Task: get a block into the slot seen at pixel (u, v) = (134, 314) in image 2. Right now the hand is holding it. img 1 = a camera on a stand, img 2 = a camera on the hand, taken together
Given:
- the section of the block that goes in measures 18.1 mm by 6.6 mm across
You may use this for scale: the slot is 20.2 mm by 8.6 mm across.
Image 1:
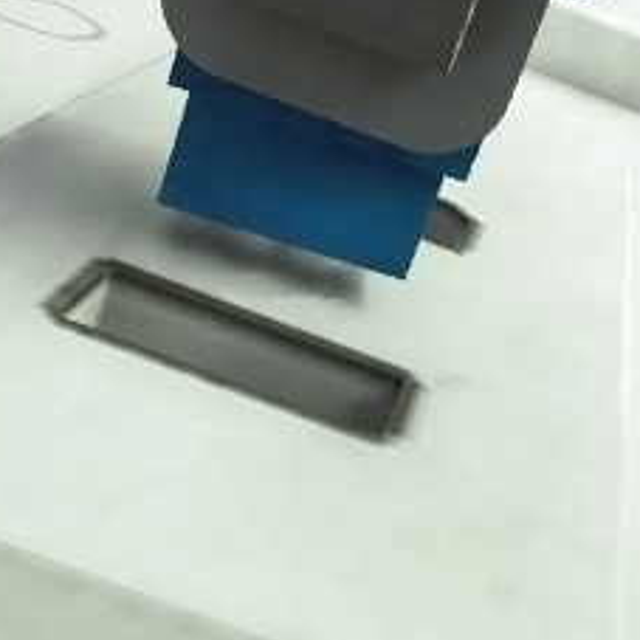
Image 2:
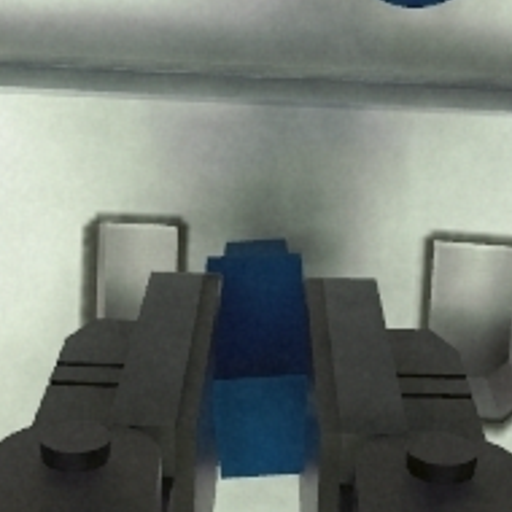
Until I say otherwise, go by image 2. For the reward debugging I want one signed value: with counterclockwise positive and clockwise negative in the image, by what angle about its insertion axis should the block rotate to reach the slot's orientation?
-9°

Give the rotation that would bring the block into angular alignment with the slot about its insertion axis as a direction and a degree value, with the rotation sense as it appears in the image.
clockwise 9 deg

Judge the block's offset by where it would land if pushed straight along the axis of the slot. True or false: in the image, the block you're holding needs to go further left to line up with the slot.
True

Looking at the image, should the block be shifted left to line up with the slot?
Yes

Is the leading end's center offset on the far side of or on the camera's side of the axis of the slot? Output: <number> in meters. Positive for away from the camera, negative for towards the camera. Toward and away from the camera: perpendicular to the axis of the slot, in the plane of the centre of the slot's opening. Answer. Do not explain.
-0.002

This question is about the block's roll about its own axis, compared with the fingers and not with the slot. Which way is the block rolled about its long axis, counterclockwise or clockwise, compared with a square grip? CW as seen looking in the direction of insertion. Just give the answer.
counterclockwise

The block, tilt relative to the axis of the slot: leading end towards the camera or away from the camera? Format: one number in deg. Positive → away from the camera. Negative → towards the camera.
0
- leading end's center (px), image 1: (288,227)
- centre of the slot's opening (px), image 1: (239,346)
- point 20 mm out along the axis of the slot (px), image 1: (342,48)
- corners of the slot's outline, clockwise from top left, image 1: (55,312), (108,265), (403,376), (381,434)
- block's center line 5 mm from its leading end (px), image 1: (310,164)
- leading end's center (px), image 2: (265,319)
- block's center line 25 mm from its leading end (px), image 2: (265,421)
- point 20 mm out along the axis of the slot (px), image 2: (118,391)
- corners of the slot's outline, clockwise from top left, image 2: (97,222), (177,225), (171,404), (92,400)
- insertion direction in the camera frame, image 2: [0.01, -0.21, 0.98]
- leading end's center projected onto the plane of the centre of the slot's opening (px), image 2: (265,308)
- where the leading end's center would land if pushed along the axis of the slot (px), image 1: (274,266)
